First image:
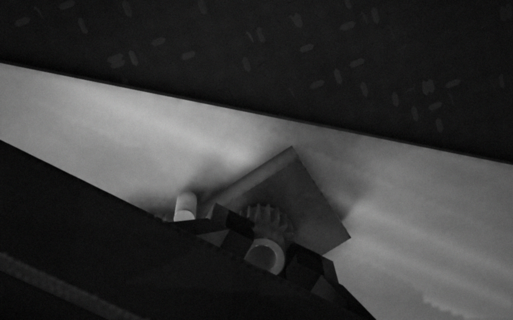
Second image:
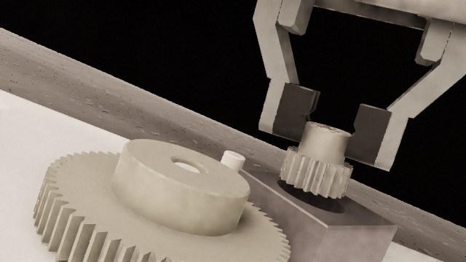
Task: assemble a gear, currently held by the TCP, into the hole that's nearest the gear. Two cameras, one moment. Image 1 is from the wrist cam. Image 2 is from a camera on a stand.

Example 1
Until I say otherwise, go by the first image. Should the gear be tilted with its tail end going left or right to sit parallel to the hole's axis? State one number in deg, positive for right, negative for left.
5
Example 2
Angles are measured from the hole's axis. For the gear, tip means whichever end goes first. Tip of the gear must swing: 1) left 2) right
1
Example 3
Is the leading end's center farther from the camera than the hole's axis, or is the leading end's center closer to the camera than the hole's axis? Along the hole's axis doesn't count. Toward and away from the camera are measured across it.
Closer
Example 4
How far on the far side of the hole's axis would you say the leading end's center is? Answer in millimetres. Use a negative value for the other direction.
-2.8
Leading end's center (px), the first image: x=261, y=233
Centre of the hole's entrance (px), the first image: x=261, y=237
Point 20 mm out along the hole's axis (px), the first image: x=266, y=263
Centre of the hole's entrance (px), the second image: x=310, y=195
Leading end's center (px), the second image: x=311, y=185
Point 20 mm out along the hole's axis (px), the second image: x=334, y=140
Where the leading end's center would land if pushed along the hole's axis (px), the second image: x=308, y=192
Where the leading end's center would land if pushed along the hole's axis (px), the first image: x=261, y=229
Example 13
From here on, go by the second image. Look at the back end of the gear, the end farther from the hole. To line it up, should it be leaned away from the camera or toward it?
Away
